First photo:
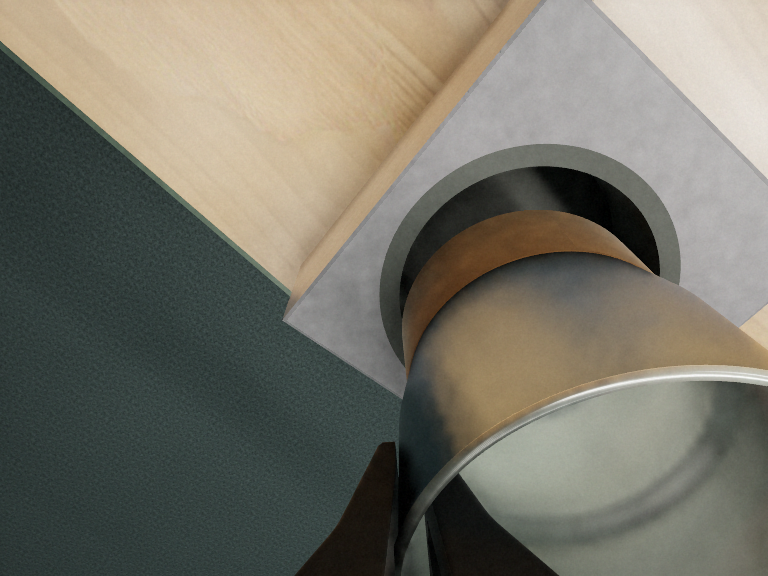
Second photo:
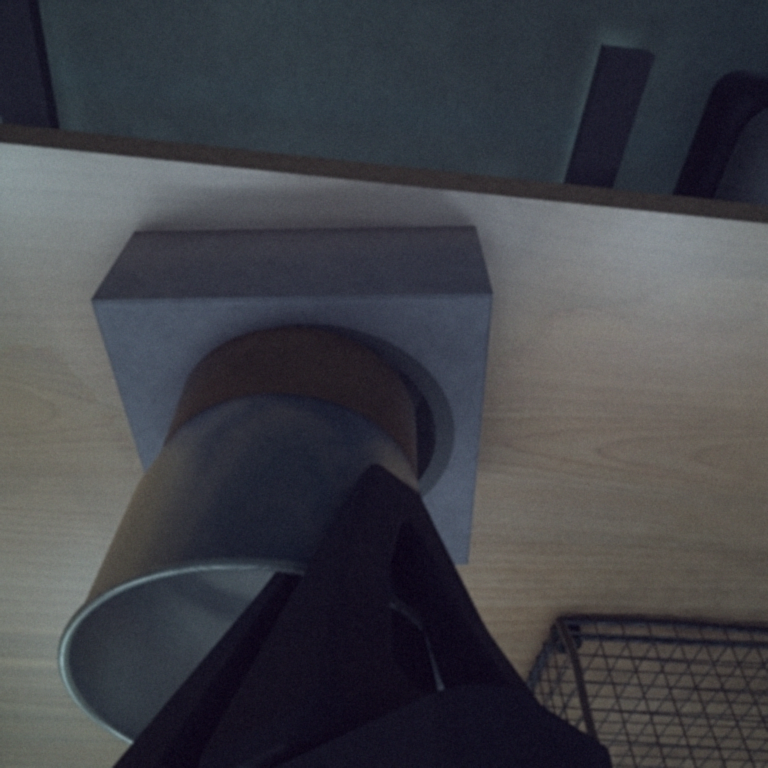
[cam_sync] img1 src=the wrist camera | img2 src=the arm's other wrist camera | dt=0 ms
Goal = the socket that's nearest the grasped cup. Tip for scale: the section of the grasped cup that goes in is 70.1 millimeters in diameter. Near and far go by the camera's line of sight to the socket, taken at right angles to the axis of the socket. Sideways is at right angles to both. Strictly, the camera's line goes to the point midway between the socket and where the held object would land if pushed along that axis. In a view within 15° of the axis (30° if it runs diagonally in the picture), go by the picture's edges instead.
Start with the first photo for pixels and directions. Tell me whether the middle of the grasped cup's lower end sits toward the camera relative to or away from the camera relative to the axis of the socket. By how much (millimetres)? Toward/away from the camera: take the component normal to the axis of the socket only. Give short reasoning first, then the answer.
The first photo: leading end at [522, 325], socket at [528, 295]
The second photo: leading end at [298, 424], socket at [317, 439]
Let g be the gap along the axis, d the offset away from the first photo's camera, and s the offset to the right in the first photo
s ≈ -5.2 mm
In the first photo it looks 7.0 mm out along the axis: 0.49 g + 0.87 d + 0.03 s = 7.0
In the second photo it looks -4.1 mm out along the axis: 0.67 g - 0.18 d + 0.72 s = -4.1
Solving: g = 1.5 mm, d = 7.4 mm
So: Away, 7.4 mm

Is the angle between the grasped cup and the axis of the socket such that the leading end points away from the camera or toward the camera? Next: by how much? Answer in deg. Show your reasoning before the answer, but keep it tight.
Leading end at [522, 325]
50 mm back along its center line: [578, 444]
If it were straight, that would be at [578, 442]
The difference has a component of 1.5 px away from the camera
At about 3.8 px/mm, that's 1.5 / 3.8 = 0.4 mm
Its rear end leans asin(0.4 / 50) = 0° that way
So: 0°
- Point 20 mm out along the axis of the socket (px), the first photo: [547, 329]
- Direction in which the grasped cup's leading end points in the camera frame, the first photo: [-0.01, -0.43, 0.90]
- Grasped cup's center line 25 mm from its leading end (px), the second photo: [289, 484]
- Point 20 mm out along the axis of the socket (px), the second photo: [312, 487]
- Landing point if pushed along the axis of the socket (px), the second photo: [298, 421]
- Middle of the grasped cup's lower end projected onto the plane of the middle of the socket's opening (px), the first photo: [521, 323]
